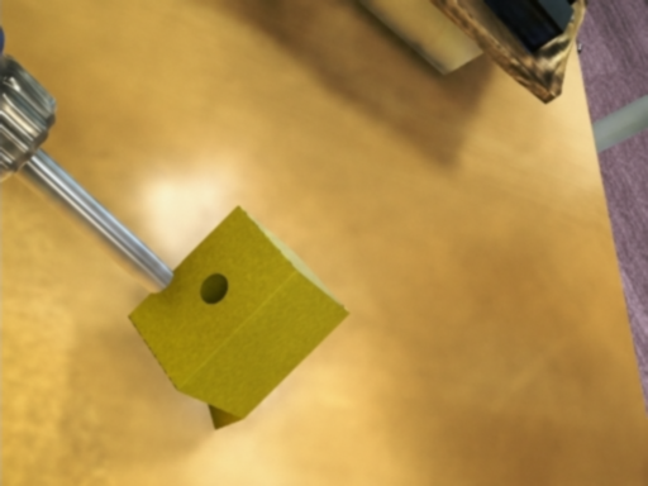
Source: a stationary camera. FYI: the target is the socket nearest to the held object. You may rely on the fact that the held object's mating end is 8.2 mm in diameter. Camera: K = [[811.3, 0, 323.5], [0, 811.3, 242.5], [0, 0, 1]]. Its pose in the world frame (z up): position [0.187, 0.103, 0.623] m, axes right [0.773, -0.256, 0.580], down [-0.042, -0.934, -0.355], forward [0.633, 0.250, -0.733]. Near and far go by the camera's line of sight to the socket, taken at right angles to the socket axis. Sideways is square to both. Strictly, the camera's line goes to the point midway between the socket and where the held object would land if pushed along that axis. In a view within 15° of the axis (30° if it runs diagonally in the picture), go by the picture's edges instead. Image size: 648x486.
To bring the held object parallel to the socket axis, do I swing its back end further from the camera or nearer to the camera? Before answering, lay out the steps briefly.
If it were straight, the held object would be seen about 43° from end-on
It's seen about 54° from end-on
Its back end leans 54 - 43 = 11° further from the camera, so its leading end points nearer to the camera
Answer: nearer
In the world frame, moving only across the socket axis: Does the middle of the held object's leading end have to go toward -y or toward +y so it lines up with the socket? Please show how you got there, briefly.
Move toward the bottom of the picture ≈ -5.6 mm, along [-0.52, -0.68, -0.51]
Move further from the camera ≈ 4.9 mm, along [-0.20, 0.68, -0.71]
y: -5.6 × -0.68 + 4.9 × 0.68 = 7.1 mm
Answer: +y
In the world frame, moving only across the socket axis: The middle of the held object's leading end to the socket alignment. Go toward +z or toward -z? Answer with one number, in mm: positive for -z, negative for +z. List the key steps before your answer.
Move toward the bottom of the picture ≈ -5.6 mm, along [-0.52, -0.68, -0.51]
Move further from the camera ≈ 4.9 mm, along [-0.20, 0.68, -0.71]
z: -5.6 × -0.51 + 4.9 × -0.71 = -0.6 mm
Answer: 0.6
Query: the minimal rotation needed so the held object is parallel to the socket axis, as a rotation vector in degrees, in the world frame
[8, 2, 12]
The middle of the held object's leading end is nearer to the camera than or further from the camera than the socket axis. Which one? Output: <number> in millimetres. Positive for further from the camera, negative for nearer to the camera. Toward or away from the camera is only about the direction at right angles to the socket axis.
-4.9
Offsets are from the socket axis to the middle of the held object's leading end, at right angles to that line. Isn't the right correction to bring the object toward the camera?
No
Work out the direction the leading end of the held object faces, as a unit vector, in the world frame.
[0.76, -0.49, -0.42]
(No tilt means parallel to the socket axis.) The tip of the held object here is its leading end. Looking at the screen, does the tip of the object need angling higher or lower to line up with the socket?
Higher
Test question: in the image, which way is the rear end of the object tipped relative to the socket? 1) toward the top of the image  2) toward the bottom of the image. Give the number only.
1
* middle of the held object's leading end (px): (160, 280)
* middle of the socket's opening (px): (214, 288)
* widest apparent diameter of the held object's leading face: 31 px
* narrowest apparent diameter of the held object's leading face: 18 px
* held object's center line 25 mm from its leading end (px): (94, 221)
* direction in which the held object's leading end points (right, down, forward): [0.47, 0.57, 0.67]
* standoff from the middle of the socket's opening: 25.5 mm
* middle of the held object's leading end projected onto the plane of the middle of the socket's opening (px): (214, 313)
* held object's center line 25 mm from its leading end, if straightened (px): (95, 241)
